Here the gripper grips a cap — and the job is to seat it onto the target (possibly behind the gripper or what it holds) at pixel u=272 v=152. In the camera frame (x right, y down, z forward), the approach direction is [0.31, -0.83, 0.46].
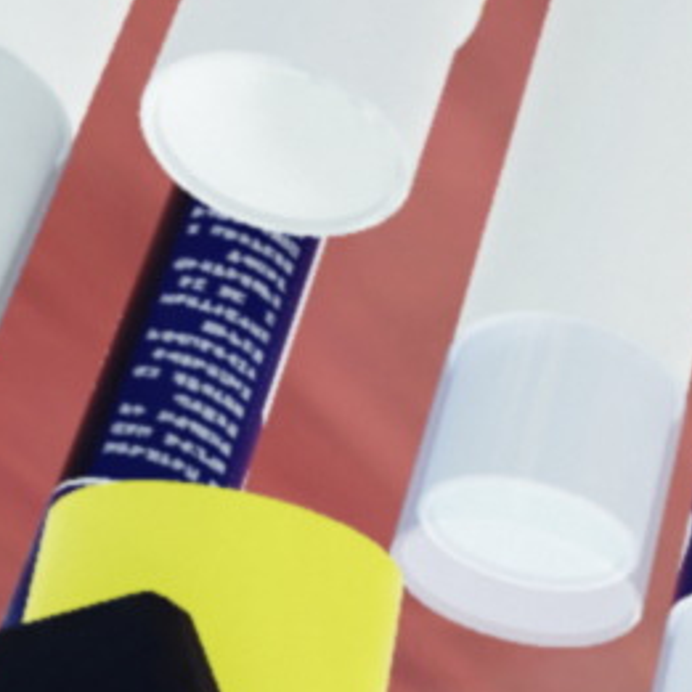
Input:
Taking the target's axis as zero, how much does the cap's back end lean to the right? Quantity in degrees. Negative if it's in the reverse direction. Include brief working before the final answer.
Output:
Leading end at (224,551)
10 mm back along its center line: (197,689)
If it were straight, that would be at (181,680)
The difference has a component of 18.0 px to the right
At about 14.85 px/mm, that's 18.0 / 14.85 = 1.2 mm
Its back end leans asin(1.2 / 10) = 7° that way, so its leading end points to the left
So: 7

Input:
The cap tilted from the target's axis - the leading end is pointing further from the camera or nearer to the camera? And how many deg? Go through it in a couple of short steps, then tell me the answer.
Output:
Leading end at (224,551)
10 mm back along its center line: (197,689)
If it were straight, that would be at (181,680)
The difference has a component of 4.6 px further from the camera
At about 5.21 px/mm, that's 4.6 / 5.21 = 0.9 mm
Its back end leans asin(0.9 / 10) = 5° that way, so its leading end points nearer to the camera
So: nearer, 5°

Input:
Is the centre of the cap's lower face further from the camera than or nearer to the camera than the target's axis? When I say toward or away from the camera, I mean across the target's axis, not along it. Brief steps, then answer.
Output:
Leading end at (224,551), target at (272,152)
Gap along the axis ≈ 35.4 mm
Pushed straight on, it lands at (355,158)
Its miss has a component of 20.7 px nearer to the camera
Scale that way ≈ 7.58 px/mm
Offset = 20.7 / 7.58 = 2.7 mm
So: nearer
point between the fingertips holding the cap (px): (197,678)
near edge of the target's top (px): (299,66)
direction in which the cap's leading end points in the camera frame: [0.20, -0.90, 0.38]
